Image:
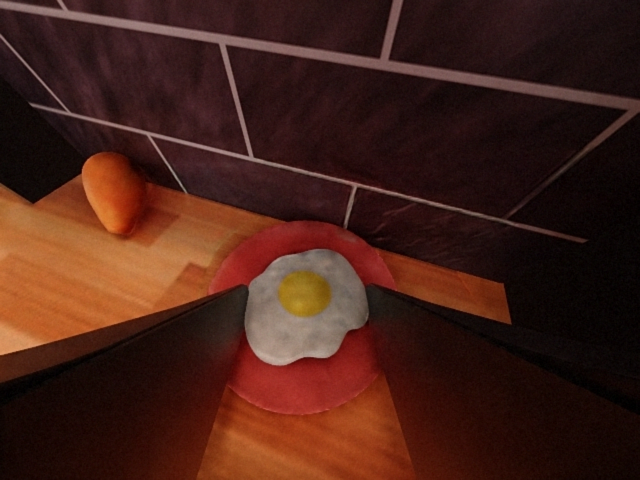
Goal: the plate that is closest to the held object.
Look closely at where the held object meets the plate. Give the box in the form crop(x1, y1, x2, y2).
crop(160, 120, 520, 480)
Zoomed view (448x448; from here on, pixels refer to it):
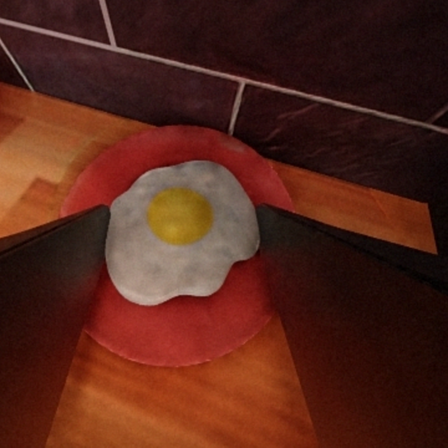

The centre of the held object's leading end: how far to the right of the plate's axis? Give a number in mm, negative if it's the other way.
-0.4

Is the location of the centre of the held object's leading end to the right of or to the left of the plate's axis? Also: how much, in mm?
left, 0.4 mm

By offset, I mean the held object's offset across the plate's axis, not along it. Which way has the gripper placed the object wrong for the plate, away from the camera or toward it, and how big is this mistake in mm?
Toward the camera, 4.0 mm.

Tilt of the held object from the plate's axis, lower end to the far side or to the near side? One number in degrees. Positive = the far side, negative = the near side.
-8

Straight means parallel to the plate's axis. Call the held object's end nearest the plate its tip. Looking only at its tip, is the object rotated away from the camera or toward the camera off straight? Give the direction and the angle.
Toward the camera, 8°

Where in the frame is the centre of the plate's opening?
(182, 216)

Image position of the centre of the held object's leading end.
(181, 222)

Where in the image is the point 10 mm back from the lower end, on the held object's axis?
(181, 209)

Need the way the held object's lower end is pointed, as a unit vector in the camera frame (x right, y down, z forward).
[-0.04, 0.67, 0.74]

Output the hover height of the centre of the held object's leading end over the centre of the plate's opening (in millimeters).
4.6 mm

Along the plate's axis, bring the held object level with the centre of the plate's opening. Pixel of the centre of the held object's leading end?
(181, 226)
